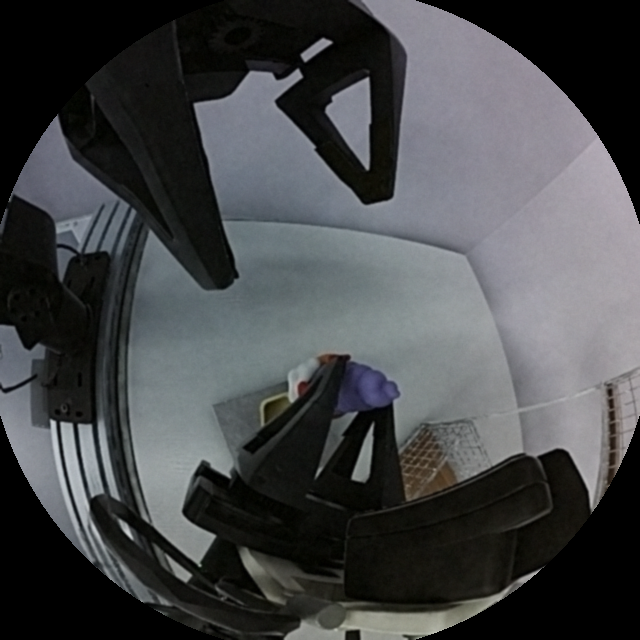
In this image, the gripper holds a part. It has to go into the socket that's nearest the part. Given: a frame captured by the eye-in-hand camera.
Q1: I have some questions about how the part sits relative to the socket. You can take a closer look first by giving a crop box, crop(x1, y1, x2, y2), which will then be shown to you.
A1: crop(210, 310, 400, 500)
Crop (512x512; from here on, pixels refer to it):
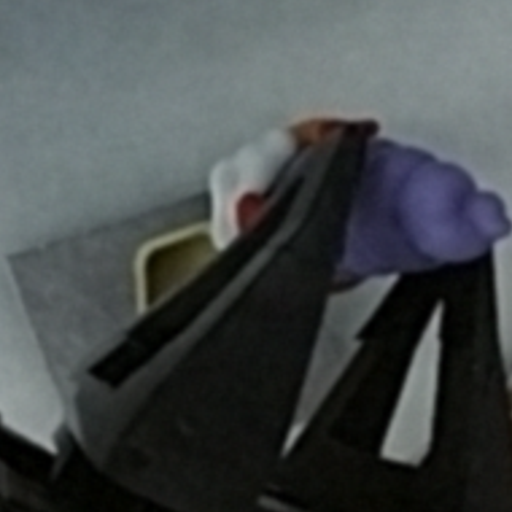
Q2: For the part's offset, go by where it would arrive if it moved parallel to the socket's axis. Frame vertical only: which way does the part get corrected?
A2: Toward the bottom
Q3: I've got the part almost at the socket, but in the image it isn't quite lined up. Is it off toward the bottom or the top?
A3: top
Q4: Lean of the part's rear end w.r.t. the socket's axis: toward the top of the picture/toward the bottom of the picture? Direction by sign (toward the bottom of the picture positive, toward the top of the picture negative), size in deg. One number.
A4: +8
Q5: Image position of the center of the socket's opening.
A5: (200, 289)
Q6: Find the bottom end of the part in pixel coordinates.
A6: (267, 204)
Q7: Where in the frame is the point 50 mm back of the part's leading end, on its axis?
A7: (328, 204)
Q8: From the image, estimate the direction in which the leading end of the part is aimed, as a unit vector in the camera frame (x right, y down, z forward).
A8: [-0.35, 0.26, 0.90]
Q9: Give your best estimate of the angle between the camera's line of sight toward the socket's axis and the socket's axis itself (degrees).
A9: 11°
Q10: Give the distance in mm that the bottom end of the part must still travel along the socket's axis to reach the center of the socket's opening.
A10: Unclear when looking along the axis: about 16 to 39 mm. A side view would help.
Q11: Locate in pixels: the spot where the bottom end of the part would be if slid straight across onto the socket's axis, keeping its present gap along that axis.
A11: (217, 290)
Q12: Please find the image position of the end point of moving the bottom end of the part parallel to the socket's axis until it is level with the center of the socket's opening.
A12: (245, 213)
